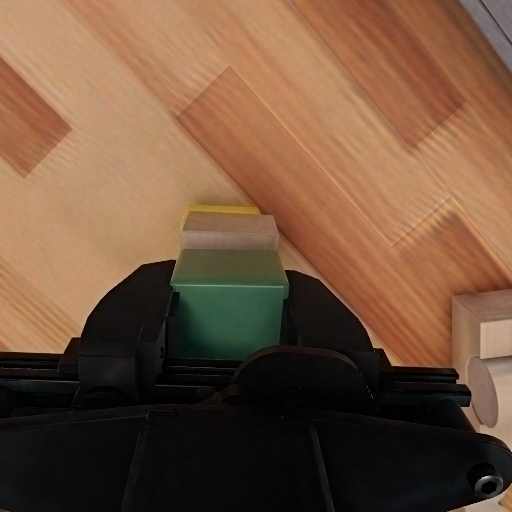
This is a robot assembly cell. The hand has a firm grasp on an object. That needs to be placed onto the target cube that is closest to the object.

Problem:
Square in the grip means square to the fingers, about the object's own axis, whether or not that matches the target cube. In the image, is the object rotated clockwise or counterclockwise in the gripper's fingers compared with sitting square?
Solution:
counterclockwise
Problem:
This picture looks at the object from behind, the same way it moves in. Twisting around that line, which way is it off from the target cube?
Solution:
Counterclockwise.
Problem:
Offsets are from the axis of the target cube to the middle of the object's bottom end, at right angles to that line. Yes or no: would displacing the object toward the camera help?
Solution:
Yes
